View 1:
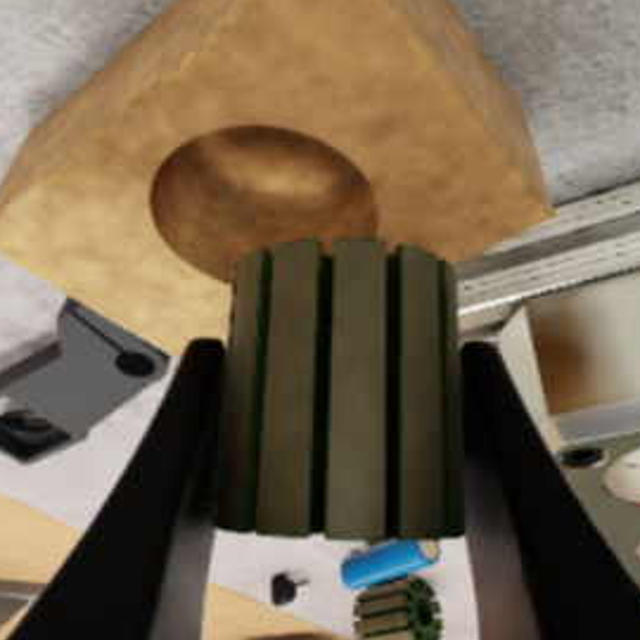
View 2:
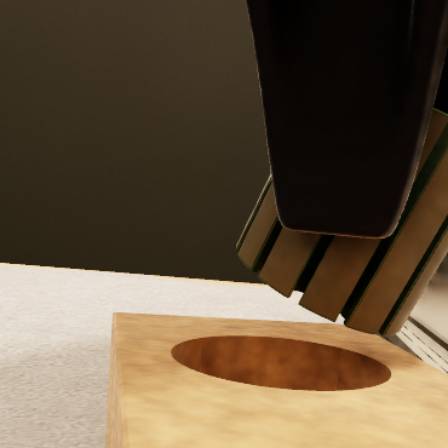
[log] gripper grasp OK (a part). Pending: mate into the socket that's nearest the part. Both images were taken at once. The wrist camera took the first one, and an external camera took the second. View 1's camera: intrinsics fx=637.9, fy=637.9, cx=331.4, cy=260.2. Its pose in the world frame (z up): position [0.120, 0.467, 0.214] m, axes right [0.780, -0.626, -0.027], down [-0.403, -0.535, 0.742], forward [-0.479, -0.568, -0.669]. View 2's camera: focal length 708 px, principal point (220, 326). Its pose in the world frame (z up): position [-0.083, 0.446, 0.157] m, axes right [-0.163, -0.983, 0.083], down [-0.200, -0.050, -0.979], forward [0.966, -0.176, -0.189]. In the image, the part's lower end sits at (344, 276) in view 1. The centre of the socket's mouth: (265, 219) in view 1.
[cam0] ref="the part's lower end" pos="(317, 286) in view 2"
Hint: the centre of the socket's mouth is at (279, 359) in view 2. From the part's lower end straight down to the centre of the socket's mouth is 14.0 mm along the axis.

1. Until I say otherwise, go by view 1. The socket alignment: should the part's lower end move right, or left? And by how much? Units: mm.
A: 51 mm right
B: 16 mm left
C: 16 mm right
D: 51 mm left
B

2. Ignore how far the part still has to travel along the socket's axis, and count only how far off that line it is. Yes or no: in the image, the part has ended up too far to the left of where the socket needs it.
No
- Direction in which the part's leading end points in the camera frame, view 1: [0.03, -0.95, 0.32]
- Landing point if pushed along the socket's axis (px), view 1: (345, 222)
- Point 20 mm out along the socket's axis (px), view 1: (253, 299)

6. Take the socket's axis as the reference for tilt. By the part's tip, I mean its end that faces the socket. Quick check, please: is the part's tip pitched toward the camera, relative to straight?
Yes

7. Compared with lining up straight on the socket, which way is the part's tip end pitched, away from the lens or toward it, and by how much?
Toward the lens, 23°
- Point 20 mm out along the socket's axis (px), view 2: (289, 261)
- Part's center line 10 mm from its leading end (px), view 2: (339, 246)
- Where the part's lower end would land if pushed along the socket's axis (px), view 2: (311, 348)

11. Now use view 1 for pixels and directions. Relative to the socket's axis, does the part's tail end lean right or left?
Right

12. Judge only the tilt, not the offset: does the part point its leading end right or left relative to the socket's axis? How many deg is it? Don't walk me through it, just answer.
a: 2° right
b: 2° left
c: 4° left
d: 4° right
b
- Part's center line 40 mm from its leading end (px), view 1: (338, 512)

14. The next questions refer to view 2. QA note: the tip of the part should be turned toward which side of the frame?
Right

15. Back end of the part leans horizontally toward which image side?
Right

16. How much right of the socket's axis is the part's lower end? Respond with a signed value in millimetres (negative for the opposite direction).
6

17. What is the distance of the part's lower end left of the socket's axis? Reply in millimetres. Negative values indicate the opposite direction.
-6
